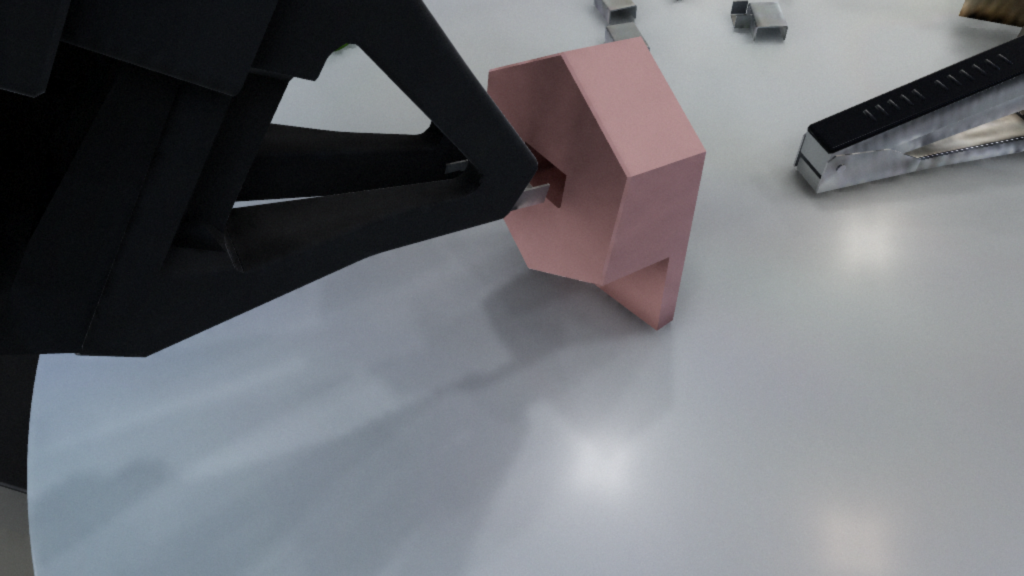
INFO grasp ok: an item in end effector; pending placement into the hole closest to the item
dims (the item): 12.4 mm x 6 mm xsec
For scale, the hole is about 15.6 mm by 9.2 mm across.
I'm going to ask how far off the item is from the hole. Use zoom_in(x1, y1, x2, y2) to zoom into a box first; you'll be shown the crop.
zoom_in(480, 120, 620, 260)
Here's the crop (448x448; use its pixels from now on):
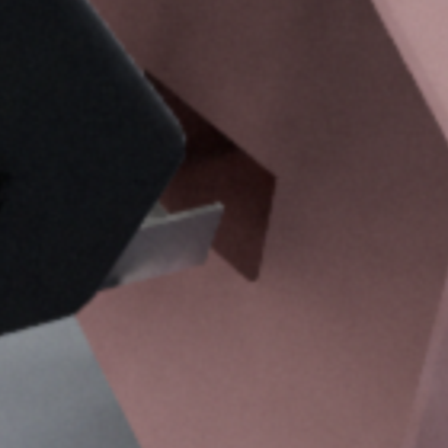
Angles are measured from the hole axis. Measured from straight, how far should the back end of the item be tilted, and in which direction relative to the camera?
2°, toward the camera
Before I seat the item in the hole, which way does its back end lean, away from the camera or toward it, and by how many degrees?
Away from the camera, by 2 degrees.
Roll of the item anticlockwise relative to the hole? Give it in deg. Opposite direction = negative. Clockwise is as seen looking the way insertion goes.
-11
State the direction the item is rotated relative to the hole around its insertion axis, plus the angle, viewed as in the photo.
clockwise, 11°
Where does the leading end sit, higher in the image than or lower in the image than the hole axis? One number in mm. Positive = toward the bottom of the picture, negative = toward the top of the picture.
-0.5
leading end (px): (168, 178)
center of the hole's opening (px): (199, 176)
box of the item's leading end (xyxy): [116, 88, 224, 269]
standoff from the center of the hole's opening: 2.4 mm
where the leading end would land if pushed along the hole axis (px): (195, 170)
